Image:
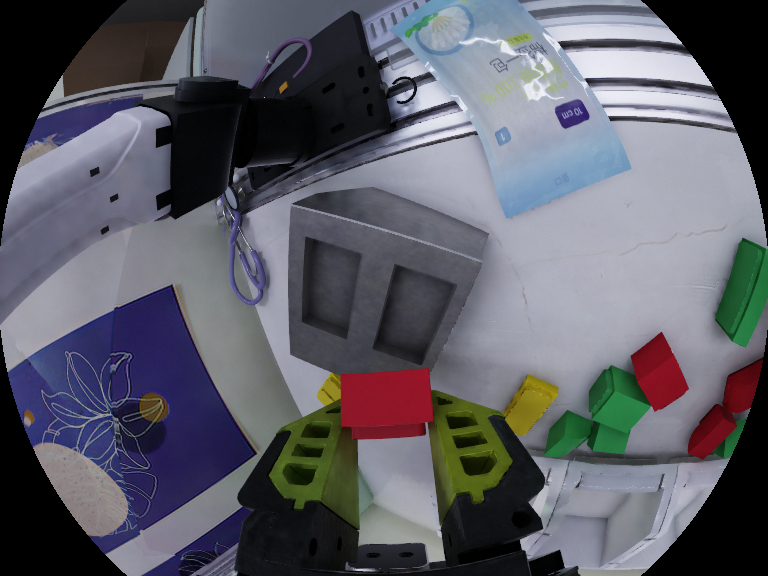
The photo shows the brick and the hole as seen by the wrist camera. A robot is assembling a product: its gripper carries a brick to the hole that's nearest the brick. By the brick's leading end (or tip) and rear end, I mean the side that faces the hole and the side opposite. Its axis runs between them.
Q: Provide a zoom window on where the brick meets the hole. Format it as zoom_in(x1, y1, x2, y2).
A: zoom_in(240, 200, 550, 510)
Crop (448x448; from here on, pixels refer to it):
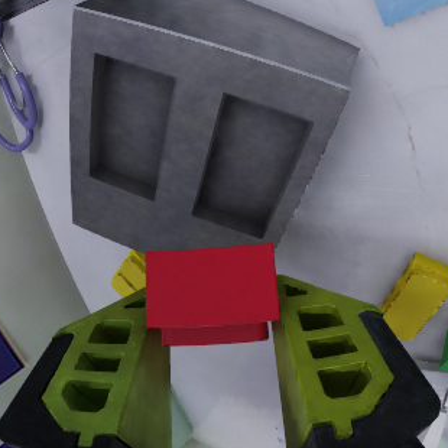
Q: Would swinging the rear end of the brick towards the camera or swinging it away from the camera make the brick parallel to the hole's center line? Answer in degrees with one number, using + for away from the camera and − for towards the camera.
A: -28
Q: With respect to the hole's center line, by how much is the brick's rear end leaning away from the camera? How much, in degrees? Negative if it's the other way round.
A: +28
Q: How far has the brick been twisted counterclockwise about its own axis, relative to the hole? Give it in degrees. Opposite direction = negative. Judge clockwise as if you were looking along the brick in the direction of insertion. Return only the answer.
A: +14
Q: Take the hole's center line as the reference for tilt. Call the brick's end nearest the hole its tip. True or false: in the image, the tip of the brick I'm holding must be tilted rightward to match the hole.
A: True
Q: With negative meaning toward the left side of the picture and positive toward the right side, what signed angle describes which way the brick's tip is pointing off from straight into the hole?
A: -22°
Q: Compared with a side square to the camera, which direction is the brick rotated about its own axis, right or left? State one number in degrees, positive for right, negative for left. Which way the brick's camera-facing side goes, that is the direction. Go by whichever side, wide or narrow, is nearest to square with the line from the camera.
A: -3
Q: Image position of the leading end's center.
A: (216, 267)
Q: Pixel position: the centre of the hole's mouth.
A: (245, 175)
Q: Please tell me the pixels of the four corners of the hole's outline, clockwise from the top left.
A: (223, 92), (314, 122), (262, 239), (191, 215)
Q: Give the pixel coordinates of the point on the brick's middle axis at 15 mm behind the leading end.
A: (219, 312)
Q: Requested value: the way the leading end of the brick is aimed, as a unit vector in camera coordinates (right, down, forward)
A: [-0.06, -0.87, 0.49]
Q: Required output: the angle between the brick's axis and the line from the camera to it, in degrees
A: 81
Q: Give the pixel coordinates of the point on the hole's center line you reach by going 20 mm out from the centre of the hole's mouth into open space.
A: (235, 206)
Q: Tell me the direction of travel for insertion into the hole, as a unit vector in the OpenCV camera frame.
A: [0.27, -0.49, 0.83]
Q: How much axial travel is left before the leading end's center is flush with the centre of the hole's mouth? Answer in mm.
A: 50.9 mm
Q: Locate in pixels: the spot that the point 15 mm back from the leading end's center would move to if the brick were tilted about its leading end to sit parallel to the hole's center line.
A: (203, 303)
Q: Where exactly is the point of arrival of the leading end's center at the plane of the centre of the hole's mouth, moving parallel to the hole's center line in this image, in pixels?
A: (246, 175)
